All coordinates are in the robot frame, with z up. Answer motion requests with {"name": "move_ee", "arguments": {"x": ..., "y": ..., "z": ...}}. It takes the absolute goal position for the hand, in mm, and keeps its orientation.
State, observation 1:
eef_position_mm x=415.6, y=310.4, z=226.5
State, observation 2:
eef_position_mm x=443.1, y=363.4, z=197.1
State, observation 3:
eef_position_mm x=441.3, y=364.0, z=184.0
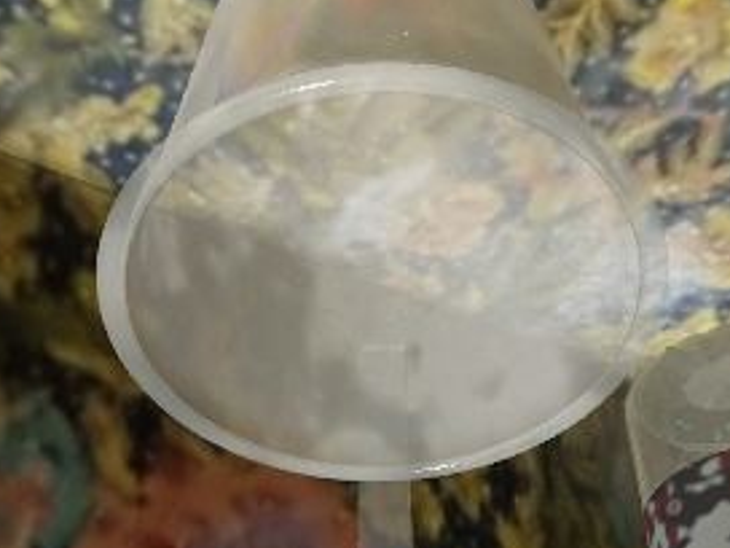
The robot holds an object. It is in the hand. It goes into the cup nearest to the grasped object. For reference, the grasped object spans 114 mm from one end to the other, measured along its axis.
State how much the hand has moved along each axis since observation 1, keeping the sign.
x=25.7, y=53.6, z=-42.5
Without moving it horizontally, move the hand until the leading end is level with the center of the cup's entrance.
{"name": "move_ee", "arguments": {"x": 441.3, "y": 364.0, "z": 182.2}}
